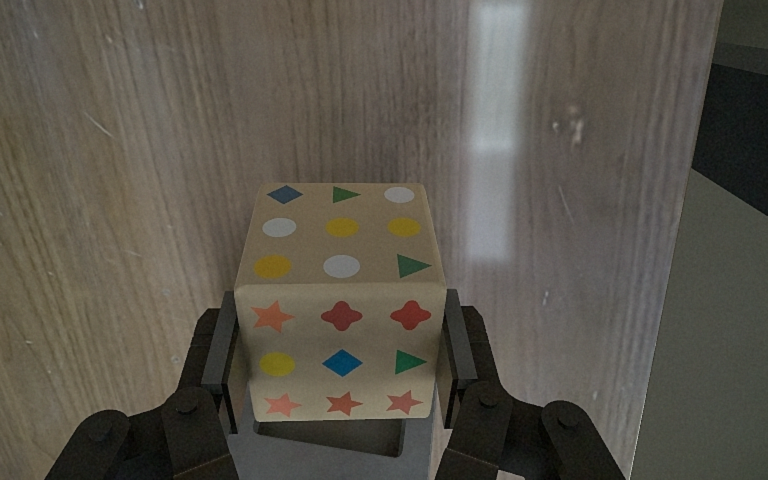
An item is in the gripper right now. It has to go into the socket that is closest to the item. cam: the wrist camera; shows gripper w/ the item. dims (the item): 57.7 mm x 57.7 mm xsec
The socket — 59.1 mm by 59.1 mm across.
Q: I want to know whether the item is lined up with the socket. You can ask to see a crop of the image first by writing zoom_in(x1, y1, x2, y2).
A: zoom_in(120, 120, 480, 480)
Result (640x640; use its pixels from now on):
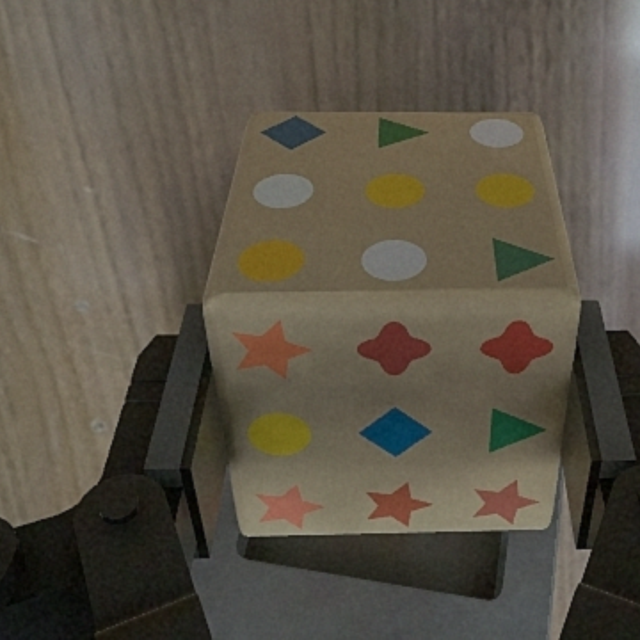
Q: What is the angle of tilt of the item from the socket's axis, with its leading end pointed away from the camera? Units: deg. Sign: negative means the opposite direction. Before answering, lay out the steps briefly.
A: Leading end at (397, 419)
50 mm back along its center line: (395, 226)
If it were straight, that would be at (409, 318)
The difference has a component of 100.5 px further from the camera
At about 5.22 px/mm, that's 100.5 / 5.22 = 19.3 mm
Its tail end leans asin(19.3 / 50) = 23° that way, so its leading end points nearer to the camera
Answer: -23
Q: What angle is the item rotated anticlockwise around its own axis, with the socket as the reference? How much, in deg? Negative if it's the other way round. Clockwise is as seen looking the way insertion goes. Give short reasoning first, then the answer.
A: Across its leading end, its midline runs from (258, 422) to (533, 417)
Matched to the socket, that would run from (263, 404) to (534, 434)
So it's rolled about 10° anticlockwise
Answer: 10
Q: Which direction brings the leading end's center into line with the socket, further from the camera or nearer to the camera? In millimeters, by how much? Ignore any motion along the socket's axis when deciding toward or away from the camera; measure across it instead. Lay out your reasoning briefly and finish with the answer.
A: Leading end at (397, 419), socket at (391, 448)
Gap along the axis ≈ 28.7 mm
Pushed straight in, it lands at (392, 460)
Its miss has a component of 12.2 px nearer to the camera
Scale that way ≈ 4.24 px/mm
Offset = 12.2 / 4.24 = 2.9 mm
Answer: further, 2.9 mm
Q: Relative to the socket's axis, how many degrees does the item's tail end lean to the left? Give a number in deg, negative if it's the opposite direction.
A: 5
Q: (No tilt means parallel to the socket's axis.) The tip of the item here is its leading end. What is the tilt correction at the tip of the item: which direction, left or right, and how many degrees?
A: Left, 5°
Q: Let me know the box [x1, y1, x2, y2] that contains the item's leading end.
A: [240, 324, 550, 540]
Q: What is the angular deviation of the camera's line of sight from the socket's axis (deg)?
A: 17°
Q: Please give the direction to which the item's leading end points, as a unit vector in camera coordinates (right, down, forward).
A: [-0.04, 0.81, 0.59]
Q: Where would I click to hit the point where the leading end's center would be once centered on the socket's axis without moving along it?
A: (396, 406)
